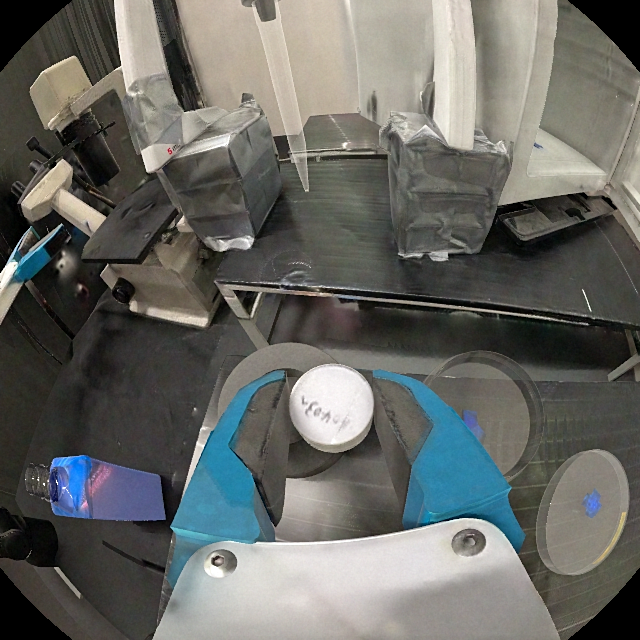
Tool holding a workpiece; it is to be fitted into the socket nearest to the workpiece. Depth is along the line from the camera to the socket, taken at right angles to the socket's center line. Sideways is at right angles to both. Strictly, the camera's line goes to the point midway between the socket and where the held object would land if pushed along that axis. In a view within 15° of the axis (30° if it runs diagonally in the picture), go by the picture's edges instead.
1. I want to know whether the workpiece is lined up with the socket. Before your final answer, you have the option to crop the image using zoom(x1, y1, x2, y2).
zoom(240, 330, 510, 600)
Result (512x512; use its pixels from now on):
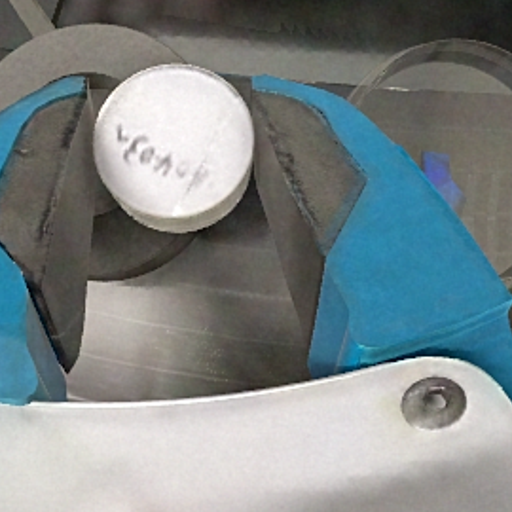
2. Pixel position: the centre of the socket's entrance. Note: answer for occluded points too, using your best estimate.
(80, 142)
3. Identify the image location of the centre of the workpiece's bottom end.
(178, 160)
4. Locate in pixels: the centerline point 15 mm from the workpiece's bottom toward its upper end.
(174, 146)
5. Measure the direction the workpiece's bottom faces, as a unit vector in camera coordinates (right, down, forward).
[0.11, 0.53, 0.84]
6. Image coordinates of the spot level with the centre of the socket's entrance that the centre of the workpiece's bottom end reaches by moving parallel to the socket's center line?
(179, 164)
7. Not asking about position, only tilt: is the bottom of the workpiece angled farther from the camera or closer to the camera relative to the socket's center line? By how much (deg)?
1.8° farther
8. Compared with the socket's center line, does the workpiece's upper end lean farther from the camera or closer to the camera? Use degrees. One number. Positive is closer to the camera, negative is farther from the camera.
1.8
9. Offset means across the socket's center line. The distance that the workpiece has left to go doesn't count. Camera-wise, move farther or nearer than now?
Farther
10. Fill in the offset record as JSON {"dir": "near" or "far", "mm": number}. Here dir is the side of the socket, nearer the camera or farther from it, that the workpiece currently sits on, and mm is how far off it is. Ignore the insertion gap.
{"dir": "near", "mm": 22}
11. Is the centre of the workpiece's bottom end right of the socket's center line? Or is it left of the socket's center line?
right
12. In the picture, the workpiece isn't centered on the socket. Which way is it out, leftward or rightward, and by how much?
Rightward, 21 mm
